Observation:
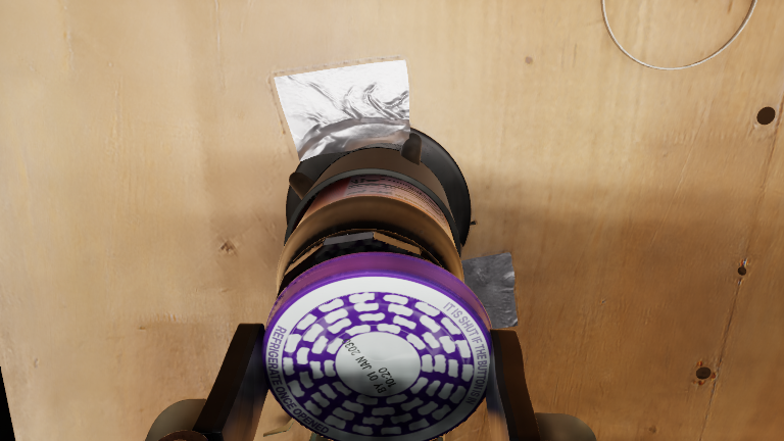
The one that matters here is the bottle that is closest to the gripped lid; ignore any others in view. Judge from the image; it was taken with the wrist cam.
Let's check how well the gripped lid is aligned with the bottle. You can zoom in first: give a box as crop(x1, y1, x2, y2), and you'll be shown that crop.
crop(170, 71, 540, 441)
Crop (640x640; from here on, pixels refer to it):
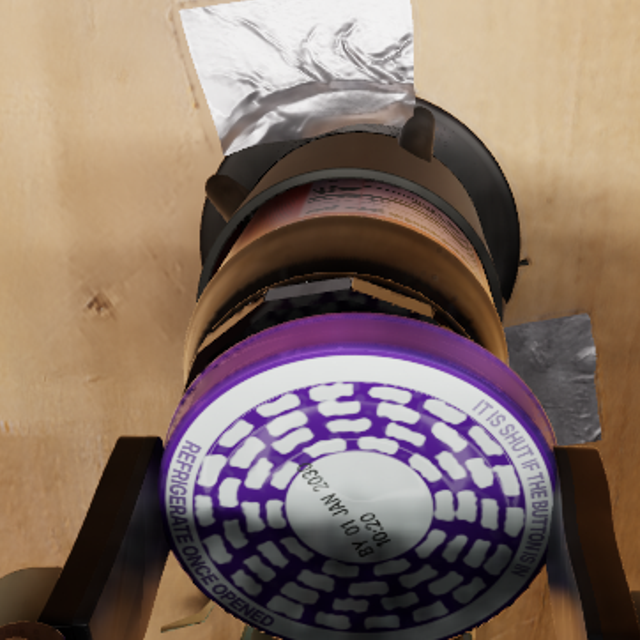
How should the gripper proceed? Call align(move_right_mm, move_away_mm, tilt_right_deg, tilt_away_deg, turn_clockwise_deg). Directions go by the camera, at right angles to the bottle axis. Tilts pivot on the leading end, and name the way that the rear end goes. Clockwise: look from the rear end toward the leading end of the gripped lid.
align(-5.2, 0.4, 0, -11, 0)
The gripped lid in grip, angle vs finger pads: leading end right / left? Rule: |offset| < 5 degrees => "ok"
ok
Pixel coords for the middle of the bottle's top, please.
(335, 443)
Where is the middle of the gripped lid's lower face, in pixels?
(361, 480)
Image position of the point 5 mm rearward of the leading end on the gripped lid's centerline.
(359, 500)
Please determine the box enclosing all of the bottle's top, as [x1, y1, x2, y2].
[172, 289, 497, 583]
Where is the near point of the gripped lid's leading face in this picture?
(377, 310)
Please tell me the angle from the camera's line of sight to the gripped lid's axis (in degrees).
41
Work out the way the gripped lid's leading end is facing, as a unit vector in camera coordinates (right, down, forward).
[0.02, -0.45, 0.89]
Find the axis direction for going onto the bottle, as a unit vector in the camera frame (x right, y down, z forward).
[0.00, -0.28, 0.96]
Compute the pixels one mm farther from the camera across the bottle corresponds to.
4.9
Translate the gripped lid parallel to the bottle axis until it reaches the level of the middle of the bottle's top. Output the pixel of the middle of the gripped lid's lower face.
(363, 444)
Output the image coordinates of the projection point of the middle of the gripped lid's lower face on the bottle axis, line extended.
(330, 479)
